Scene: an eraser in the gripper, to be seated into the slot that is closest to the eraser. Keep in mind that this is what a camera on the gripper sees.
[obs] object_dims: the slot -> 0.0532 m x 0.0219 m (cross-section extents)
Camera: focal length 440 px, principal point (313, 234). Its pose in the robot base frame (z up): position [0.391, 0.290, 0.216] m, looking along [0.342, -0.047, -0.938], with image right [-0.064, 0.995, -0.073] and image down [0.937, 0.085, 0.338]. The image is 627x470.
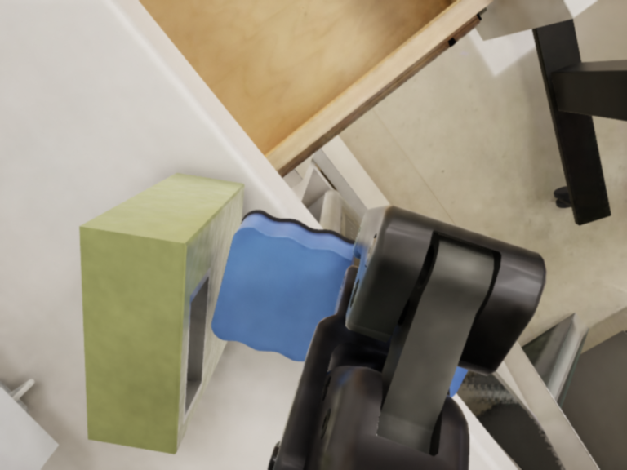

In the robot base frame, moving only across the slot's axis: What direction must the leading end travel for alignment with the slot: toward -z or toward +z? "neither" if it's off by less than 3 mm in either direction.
+z
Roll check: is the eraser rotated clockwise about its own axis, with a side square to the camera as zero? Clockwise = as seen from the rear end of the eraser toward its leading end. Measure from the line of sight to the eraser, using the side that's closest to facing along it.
No
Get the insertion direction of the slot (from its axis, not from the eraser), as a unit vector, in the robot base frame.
[-0.08, -1.00, 0.00]
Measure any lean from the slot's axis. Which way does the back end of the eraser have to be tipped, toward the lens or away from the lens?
Toward the lens
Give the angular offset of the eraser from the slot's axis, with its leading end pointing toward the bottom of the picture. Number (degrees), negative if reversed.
-6
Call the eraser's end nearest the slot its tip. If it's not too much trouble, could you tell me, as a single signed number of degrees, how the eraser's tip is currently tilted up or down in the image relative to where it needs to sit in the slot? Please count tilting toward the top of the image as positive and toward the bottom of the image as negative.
+6°
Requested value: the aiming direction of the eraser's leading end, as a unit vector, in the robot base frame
[-0.22, -0.97, 0.02]
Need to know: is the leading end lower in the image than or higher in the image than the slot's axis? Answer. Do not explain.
Higher
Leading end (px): (226, 270)
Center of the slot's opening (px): (196, 346)
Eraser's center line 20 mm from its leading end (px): (273, 284)
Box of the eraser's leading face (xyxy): [207, 211, 244, 330]
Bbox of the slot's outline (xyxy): [184, 275, 209, 417]
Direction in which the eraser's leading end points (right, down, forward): [-0.96, -0.28, -0.05]
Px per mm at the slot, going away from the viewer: 0.6
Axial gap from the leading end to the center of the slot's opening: 6.3 mm
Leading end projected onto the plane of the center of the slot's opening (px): (211, 268)
